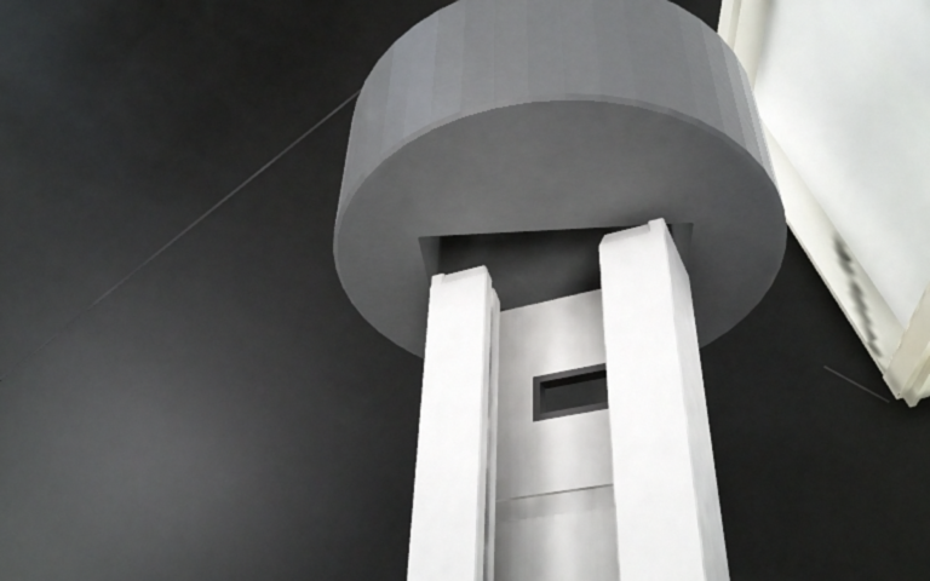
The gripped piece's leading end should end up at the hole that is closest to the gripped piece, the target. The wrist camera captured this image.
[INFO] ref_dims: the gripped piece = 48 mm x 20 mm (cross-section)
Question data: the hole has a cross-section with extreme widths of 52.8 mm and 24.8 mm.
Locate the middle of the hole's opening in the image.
(555, 270)
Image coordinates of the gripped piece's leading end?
(558, 275)
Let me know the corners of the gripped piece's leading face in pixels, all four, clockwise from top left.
(430, 275), (662, 216), (689, 276), (472, 325)
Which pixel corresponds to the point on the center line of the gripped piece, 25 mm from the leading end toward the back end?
(561, 383)
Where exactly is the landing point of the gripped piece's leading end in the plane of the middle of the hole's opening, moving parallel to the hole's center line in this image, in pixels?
(558, 270)
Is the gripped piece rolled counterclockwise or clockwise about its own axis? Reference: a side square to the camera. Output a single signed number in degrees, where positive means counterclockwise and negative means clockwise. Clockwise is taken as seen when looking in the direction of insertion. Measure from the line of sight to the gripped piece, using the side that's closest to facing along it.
19
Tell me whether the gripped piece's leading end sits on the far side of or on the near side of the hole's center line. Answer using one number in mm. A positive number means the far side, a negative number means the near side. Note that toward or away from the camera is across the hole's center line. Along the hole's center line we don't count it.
0
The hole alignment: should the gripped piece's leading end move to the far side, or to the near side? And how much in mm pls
0 mm
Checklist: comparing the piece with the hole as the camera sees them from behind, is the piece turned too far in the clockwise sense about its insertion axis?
No
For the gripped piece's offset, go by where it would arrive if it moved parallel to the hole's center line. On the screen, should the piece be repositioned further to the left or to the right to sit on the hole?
It should be repositioned further to the left.
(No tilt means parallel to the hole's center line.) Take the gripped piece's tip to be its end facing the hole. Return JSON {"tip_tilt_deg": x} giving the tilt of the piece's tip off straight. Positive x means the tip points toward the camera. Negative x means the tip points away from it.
{"tip_tilt_deg": 2}
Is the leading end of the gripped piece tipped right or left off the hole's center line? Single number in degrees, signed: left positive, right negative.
-1
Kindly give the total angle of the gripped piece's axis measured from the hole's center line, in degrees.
2
